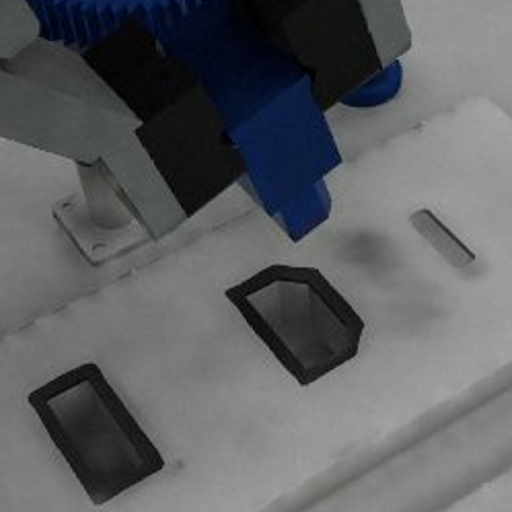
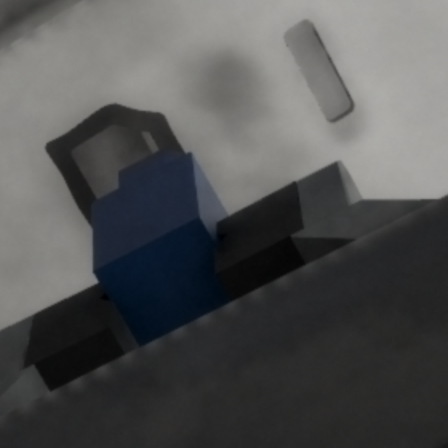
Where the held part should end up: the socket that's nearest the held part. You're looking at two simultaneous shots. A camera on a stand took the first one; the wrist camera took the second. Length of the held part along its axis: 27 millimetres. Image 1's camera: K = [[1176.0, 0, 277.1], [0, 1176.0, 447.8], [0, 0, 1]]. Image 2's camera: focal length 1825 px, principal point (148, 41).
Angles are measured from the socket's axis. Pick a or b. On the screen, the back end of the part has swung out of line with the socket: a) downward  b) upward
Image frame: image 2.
a
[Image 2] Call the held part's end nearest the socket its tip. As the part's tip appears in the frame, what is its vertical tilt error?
Tip tilted up
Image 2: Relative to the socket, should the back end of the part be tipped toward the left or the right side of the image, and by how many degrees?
Toward the right side, 13 degrees
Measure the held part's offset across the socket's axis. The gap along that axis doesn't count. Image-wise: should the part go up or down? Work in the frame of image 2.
Down
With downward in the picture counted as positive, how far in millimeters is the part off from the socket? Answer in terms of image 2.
-4 mm
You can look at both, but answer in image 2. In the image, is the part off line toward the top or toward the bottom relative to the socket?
Toward the top
